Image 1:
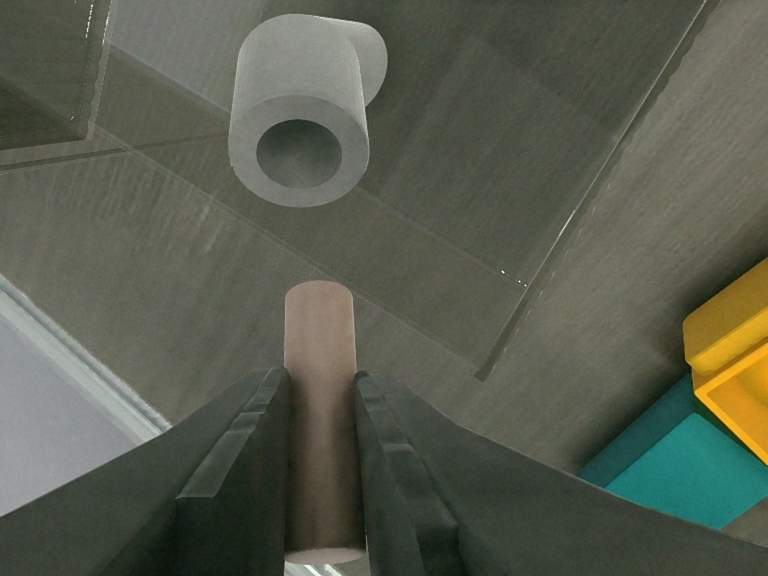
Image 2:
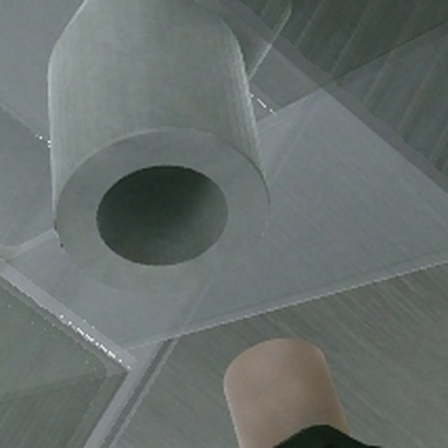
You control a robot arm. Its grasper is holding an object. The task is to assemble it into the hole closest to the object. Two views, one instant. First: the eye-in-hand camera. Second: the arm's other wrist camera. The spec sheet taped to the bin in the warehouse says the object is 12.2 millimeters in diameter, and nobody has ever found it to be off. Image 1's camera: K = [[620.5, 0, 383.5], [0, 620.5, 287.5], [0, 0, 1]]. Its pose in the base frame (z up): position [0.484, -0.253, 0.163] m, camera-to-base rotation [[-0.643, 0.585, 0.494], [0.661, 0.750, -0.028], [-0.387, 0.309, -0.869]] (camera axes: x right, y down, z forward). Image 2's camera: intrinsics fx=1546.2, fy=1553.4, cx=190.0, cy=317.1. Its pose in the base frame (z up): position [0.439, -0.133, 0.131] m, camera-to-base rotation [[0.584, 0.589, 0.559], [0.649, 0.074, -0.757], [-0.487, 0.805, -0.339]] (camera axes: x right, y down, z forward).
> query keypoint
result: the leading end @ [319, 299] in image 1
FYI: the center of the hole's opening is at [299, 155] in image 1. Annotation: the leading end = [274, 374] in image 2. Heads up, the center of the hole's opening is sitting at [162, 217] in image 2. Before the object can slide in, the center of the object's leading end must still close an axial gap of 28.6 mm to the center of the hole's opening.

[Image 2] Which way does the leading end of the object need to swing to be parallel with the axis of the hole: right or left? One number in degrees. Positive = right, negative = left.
6
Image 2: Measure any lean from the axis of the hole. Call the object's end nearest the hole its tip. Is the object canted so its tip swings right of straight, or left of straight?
Left
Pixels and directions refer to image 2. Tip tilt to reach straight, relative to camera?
3° away from the camera.
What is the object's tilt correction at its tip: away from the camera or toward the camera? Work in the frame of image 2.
The tip needs 3° away from the camera.
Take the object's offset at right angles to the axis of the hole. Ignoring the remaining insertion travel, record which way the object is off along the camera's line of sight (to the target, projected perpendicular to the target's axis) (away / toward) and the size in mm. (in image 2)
Away, 1.4 mm
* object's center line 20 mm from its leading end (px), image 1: [321, 401]
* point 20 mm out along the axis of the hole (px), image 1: [299, 225]
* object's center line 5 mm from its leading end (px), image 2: [284, 406]
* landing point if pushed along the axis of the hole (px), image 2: [246, 213]
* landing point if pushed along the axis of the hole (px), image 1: [316, 195]
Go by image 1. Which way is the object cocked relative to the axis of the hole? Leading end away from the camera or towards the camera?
towards
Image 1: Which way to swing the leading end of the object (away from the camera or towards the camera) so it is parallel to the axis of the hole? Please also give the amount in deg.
6° away
